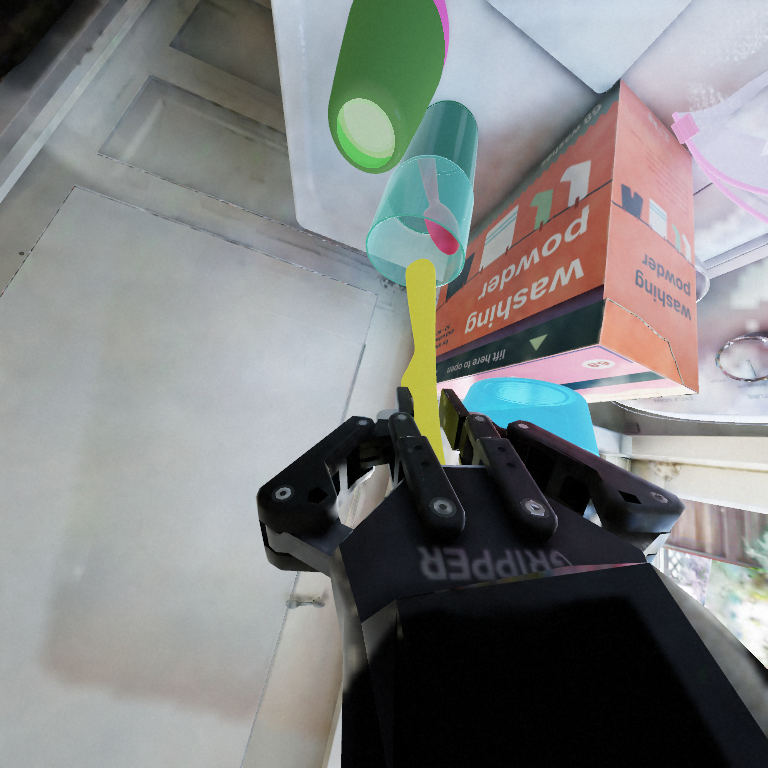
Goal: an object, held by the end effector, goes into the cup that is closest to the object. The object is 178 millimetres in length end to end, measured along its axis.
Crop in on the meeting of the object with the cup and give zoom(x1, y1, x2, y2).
zoom(320, 200, 520, 400)
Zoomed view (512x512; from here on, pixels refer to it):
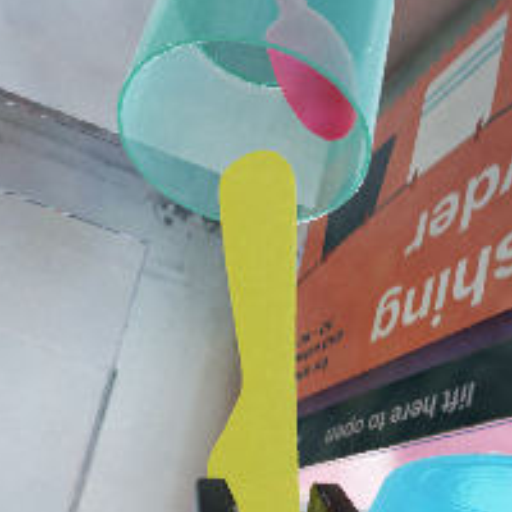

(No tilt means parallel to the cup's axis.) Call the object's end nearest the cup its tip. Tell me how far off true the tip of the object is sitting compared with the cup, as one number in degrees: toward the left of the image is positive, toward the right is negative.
11°

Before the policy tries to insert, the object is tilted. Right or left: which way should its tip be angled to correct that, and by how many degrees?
Right, 11 degrees

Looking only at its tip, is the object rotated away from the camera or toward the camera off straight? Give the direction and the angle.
Away from the camera, 11°

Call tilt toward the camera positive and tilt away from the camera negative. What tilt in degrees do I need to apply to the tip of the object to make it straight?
+11°

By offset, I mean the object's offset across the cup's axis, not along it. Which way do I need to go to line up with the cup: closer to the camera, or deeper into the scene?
Deeper into the scene.

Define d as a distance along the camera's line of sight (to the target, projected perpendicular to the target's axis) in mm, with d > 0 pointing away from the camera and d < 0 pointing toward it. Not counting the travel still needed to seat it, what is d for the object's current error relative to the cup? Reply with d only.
-3
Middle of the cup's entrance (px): (239, 146)
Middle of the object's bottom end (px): (260, 151)
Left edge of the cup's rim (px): (121, 116)
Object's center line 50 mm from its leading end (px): (263, 269)
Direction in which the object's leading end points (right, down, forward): [0.04, -0.91, 0.41]
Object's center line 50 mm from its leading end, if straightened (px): (227, 282)
